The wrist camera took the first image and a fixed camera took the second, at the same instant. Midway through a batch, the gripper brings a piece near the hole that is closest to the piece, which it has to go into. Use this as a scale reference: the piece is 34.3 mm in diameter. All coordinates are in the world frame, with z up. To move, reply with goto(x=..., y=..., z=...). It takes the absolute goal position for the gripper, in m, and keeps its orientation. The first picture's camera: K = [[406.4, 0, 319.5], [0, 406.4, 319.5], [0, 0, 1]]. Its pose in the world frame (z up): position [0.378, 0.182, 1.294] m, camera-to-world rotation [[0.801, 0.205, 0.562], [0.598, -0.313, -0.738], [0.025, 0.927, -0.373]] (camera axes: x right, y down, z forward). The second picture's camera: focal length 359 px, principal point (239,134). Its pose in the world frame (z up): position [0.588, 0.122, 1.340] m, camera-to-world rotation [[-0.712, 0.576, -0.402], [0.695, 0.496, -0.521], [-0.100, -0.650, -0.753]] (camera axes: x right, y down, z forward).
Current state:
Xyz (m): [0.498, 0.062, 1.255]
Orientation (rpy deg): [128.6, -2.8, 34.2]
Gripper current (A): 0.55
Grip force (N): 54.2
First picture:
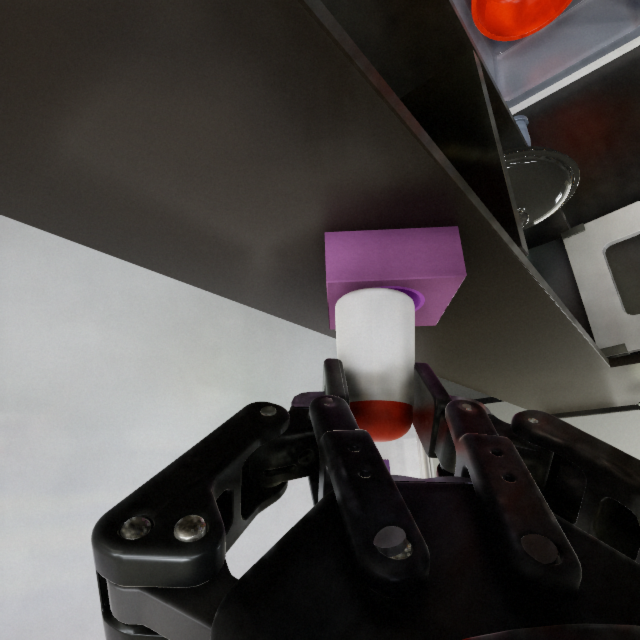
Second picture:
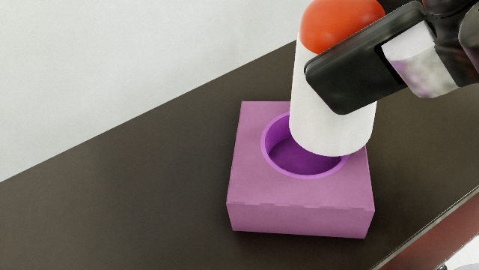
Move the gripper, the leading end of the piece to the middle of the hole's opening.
goto(x=0.508, y=0.057, z=1.252)
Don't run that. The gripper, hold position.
goto(x=0.498, y=0.062, z=1.255)
